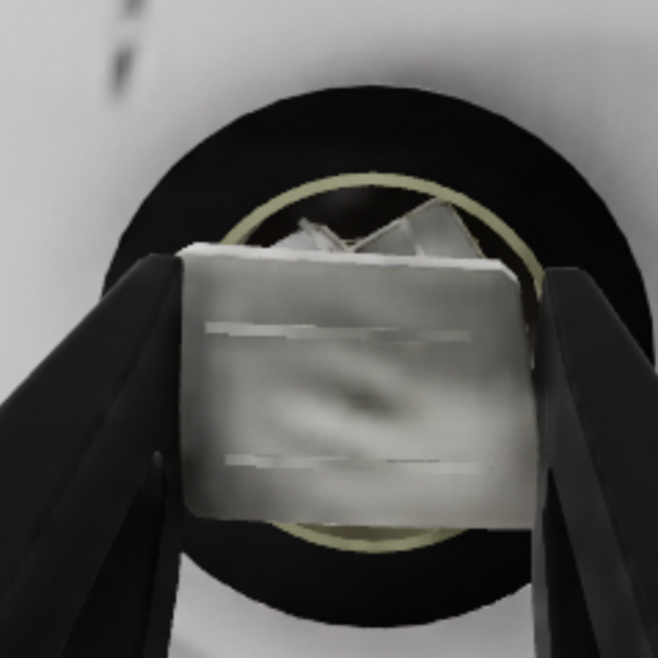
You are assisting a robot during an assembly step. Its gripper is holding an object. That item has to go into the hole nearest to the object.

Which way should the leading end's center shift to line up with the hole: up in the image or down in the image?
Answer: down
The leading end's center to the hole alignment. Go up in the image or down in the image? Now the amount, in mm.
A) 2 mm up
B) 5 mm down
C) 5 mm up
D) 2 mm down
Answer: B
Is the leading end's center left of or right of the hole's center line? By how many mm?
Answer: right, 1 mm
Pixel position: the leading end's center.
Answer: (364, 376)
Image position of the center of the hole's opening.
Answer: (372, 367)
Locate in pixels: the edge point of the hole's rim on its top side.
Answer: (372, 183)
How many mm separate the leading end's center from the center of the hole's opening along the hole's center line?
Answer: Hard to tell from nearly end-on: roughly 26 to 42 mm. A look from the side would help.
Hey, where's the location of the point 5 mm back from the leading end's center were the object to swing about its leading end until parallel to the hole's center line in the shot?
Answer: (361, 389)
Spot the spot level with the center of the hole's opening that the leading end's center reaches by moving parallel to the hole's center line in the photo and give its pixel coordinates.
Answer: (378, 317)
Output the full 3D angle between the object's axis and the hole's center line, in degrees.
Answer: 2°
